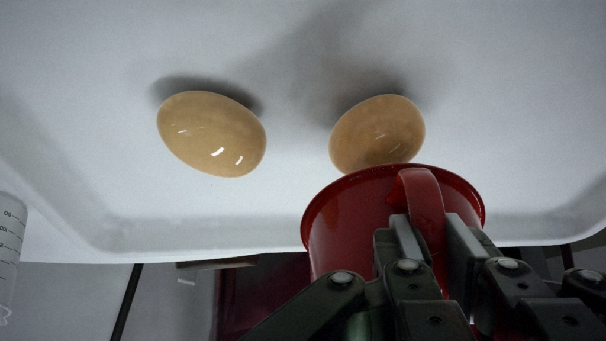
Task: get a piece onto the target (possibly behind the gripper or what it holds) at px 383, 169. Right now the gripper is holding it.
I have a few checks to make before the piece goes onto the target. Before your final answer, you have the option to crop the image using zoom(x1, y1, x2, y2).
zoom(250, 41, 550, 341)
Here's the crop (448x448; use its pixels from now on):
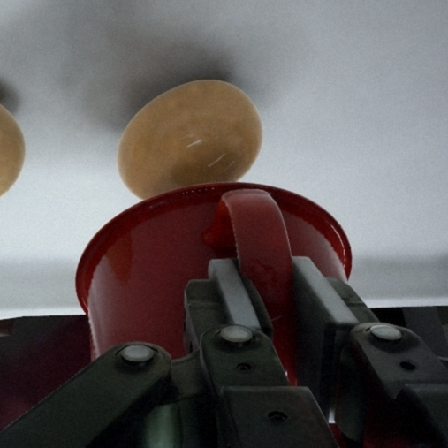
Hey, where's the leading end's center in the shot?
[208, 274]
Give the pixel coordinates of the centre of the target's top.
[199, 191]
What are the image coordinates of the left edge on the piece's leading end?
[79, 292]
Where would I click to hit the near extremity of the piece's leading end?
[194, 180]
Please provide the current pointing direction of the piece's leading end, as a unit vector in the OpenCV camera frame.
[0.00, -0.70, 0.71]
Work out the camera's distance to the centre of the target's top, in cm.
26.0 cm
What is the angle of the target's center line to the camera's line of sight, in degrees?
61°
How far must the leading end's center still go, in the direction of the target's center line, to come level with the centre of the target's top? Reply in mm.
35 mm
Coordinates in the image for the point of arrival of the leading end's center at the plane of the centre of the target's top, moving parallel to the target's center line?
[196, 186]
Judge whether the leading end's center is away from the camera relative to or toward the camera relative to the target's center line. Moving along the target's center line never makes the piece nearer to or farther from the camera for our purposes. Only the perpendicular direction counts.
toward
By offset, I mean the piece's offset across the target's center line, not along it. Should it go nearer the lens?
No
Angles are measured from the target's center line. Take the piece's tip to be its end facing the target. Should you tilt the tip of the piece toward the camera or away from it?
toward
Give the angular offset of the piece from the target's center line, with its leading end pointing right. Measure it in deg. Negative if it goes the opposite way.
-2
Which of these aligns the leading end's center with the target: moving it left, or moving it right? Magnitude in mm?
right, 1 mm
